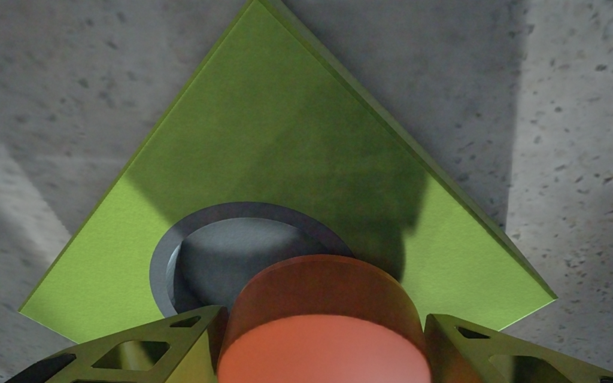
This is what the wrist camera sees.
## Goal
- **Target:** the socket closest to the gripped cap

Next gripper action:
Move the gripped cap 20 mm left and 4 mm to the near side. Then push it straight in.
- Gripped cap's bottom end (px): [323, 323]
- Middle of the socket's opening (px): [256, 294]
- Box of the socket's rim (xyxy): [165, 217, 348, 355]
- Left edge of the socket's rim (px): [166, 285]
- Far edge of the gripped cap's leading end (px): [313, 377]
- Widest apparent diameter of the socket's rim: 184 px
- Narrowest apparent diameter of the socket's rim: 135 px
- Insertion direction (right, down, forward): [0.04, -0.46, 0.88]
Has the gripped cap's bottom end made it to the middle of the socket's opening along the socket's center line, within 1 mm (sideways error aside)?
No
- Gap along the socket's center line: 5 mm
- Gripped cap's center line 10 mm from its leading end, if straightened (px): [323, 355]
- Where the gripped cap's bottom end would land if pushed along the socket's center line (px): [323, 310]
